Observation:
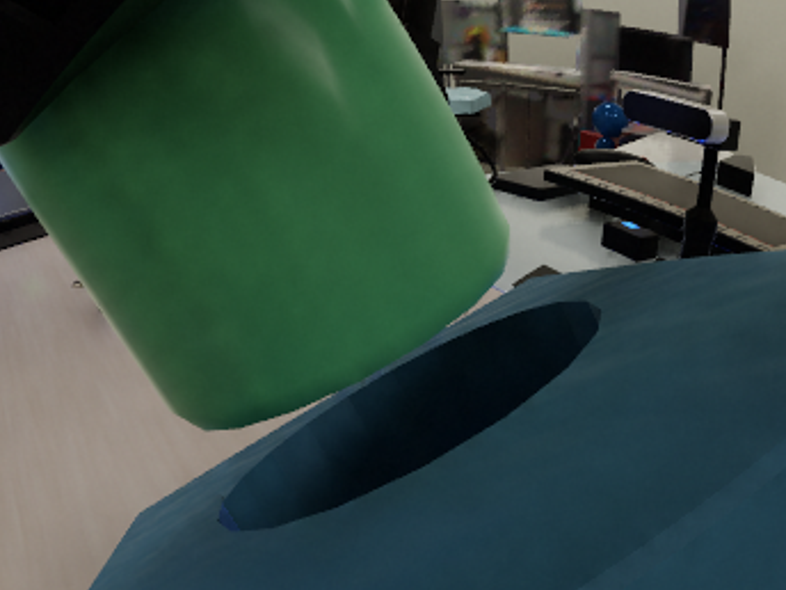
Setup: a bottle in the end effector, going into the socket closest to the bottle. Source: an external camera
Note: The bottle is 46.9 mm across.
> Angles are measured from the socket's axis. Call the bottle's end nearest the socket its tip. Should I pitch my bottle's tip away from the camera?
No.

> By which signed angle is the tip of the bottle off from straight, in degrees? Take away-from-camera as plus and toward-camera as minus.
+11°

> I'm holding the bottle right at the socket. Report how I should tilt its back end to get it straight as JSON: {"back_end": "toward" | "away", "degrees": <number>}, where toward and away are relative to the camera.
{"back_end": "away", "degrees": 11}

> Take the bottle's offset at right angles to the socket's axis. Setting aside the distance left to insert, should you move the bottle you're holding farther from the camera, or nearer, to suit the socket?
Nearer

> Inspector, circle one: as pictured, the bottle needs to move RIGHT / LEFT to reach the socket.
Right
